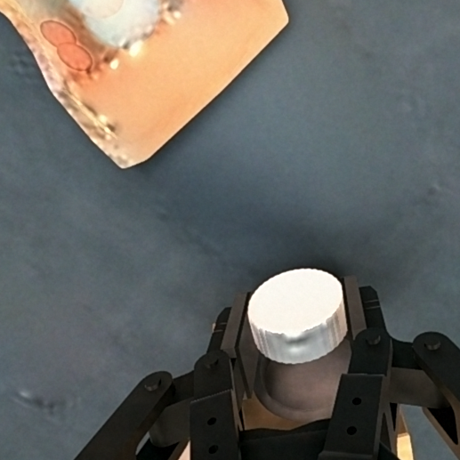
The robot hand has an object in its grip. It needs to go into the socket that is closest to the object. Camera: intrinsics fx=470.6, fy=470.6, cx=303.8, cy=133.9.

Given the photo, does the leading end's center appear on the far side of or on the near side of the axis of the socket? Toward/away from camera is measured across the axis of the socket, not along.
far side
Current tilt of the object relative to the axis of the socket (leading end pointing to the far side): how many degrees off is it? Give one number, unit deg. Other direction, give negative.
-7.8
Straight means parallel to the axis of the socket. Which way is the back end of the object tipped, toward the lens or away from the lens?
Away from the lens
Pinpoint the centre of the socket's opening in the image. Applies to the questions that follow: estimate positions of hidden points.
[309, 360]
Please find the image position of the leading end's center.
[301, 325]
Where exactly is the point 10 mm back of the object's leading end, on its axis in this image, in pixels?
[297, 305]
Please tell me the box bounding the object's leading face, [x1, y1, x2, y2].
[254, 294, 349, 364]
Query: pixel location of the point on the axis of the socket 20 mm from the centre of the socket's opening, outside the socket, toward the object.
[300, 327]
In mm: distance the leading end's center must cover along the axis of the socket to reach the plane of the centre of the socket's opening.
17.0 mm
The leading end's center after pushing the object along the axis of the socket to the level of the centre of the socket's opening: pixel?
[309, 353]
